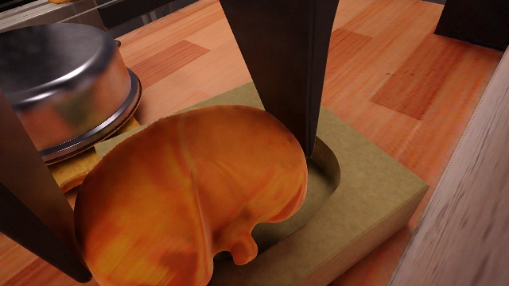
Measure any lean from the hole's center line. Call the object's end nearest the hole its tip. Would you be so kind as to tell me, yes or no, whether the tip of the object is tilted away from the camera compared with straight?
No

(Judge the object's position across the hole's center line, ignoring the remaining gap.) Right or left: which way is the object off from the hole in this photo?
It's off to the left.

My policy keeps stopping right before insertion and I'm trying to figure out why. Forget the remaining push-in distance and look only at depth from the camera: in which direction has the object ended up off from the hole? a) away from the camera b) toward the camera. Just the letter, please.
b

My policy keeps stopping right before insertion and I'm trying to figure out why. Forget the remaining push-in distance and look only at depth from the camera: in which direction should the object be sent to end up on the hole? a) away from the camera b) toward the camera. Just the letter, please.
a

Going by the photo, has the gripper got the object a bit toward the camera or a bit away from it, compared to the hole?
A bit toward the camera, 14.7 mm.
